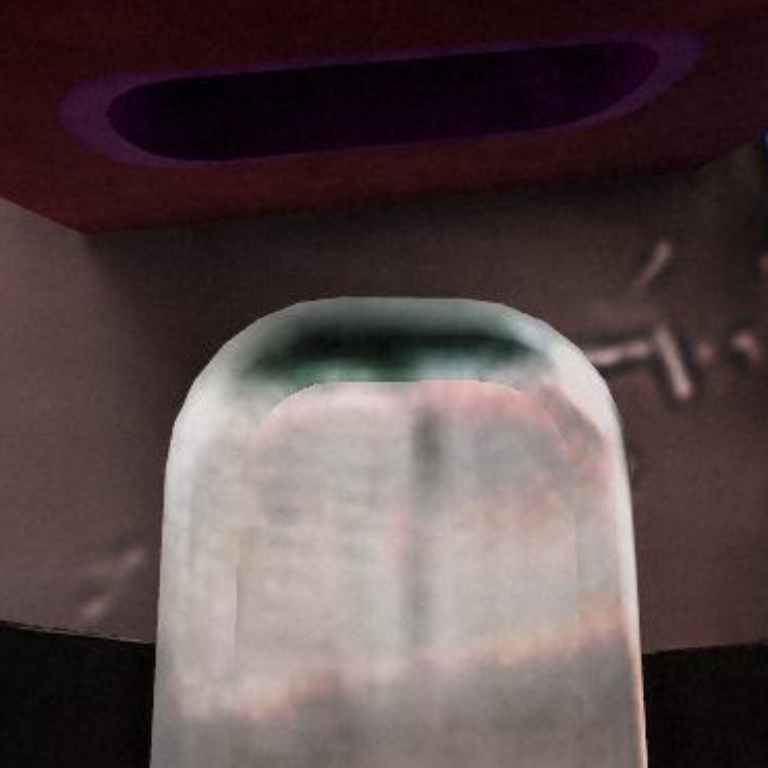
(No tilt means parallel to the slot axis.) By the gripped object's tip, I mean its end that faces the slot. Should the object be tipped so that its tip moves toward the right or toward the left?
Its tip should move toward the left.
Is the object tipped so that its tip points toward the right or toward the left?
Its tip points toward the right.
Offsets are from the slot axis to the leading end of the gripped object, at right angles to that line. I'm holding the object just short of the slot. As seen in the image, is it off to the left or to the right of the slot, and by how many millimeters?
To the left, 2.0 mm
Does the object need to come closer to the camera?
Yes.
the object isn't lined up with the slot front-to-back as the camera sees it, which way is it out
back, away from the camera
